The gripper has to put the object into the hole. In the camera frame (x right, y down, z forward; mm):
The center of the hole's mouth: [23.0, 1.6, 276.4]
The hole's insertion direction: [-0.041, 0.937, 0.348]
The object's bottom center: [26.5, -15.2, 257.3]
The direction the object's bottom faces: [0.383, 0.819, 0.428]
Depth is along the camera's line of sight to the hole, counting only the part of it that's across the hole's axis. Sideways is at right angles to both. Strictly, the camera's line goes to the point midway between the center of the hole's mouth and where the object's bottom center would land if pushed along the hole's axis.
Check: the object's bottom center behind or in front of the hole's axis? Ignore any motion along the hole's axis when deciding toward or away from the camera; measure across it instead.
In front
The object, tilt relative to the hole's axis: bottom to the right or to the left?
Right
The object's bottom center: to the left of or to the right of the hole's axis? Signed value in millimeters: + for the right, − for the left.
+4
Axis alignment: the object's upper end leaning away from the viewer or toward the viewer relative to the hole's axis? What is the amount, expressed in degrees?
Toward, 10.2 deg
